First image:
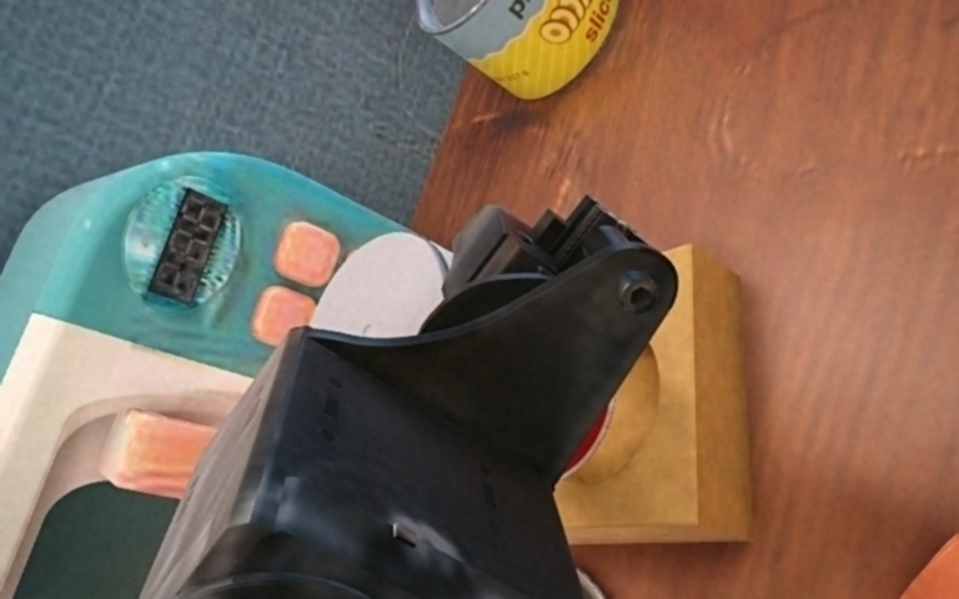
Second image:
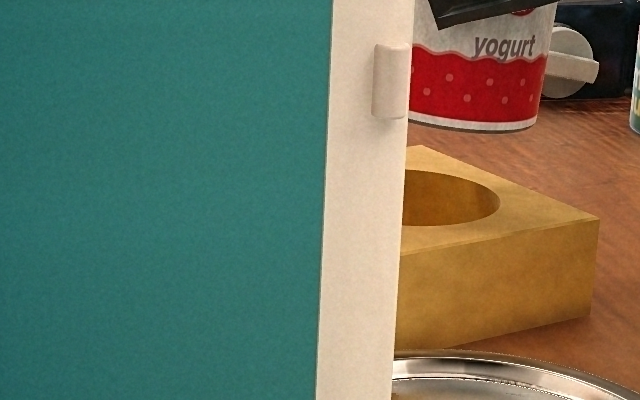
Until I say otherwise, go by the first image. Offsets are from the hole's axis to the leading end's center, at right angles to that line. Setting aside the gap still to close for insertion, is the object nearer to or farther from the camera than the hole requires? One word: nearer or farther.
nearer

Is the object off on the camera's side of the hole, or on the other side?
the camera's side

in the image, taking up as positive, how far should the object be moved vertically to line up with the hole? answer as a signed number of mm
+4 mm

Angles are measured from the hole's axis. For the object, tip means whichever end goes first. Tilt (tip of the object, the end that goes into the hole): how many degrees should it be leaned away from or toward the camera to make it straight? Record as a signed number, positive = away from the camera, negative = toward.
-5°

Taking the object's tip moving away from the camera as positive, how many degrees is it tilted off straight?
5°
